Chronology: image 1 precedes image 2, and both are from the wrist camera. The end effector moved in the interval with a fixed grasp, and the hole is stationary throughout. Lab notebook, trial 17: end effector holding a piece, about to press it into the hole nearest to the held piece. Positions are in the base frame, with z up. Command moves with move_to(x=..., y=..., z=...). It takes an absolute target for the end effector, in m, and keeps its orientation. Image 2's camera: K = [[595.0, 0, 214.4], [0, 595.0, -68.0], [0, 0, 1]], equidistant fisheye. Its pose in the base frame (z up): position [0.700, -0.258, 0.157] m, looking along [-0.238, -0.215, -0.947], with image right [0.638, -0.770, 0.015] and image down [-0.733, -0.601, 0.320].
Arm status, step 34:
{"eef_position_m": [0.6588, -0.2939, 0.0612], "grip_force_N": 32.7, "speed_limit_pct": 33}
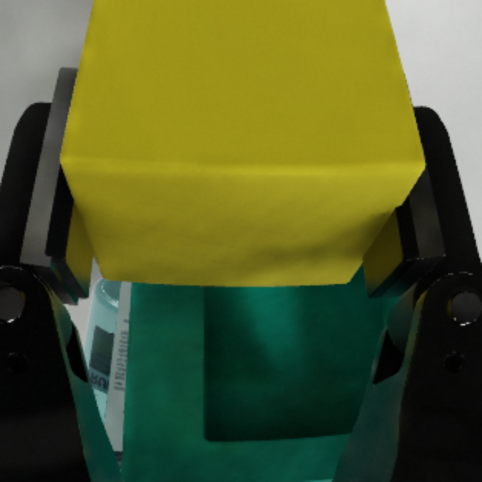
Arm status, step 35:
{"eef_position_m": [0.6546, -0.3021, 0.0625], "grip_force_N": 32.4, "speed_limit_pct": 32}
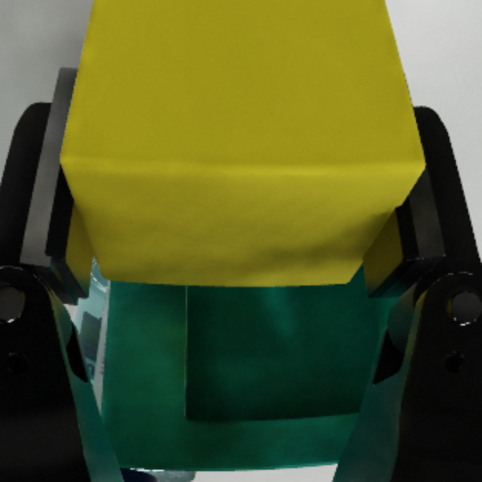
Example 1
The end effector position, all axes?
[0.6546, -0.3021, 0.0625]
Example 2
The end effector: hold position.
move_to(x=0.6546, y=-0.3021, z=0.0625)
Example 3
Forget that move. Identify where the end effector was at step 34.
[0.6588, -0.2939, 0.0612]
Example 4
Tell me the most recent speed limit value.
32%
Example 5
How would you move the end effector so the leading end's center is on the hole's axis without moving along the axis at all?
move_to(x=0.6575, y=-0.3209, z=0.0872)
